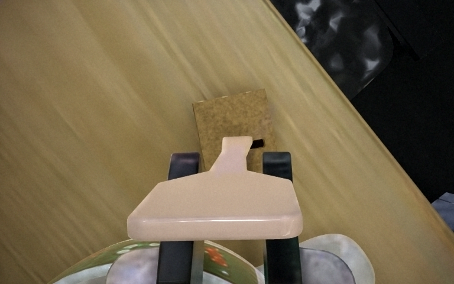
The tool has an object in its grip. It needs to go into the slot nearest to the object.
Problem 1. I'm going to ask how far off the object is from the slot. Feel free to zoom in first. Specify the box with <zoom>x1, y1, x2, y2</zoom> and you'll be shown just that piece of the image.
<zoom>180, 100, 280, 200</zoom>
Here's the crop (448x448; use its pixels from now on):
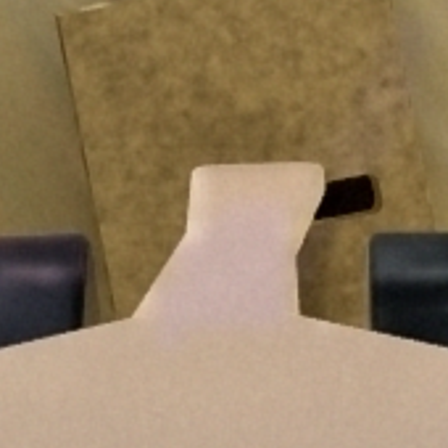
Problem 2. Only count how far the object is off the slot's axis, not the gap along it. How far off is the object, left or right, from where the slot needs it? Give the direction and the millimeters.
5.1 mm left
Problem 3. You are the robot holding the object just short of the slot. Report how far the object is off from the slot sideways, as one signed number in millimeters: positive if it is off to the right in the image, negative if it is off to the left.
-5.1 mm
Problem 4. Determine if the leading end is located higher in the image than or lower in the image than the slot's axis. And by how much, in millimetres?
2.3 mm higher
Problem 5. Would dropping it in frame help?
Yes
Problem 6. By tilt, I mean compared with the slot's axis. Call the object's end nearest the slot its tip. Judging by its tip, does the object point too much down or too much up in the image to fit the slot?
up
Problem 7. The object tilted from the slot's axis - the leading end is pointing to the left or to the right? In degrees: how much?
0.7° right
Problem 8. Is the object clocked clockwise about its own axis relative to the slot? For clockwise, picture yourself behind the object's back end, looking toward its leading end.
yes
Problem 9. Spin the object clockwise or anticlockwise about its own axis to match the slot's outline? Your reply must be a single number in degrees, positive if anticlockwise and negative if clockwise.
9.5
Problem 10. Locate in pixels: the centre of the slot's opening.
(314, 204)
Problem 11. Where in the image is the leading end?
(258, 179)
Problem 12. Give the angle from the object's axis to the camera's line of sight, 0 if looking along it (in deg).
4.3
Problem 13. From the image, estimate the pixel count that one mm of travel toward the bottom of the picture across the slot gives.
11.0
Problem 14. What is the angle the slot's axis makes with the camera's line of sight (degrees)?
1.3
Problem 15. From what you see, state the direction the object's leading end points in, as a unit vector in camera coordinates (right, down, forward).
[0.04, -0.08, 1.00]
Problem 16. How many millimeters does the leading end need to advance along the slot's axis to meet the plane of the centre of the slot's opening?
Hard to tell from nearly end-on: probably 0 to 17 mm. A side view would settle it.
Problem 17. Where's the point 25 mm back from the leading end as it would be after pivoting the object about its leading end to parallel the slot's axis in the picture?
(256, 181)
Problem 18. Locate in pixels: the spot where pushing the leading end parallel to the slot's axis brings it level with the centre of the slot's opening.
(259, 179)
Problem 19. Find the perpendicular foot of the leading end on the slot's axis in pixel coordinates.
(315, 205)
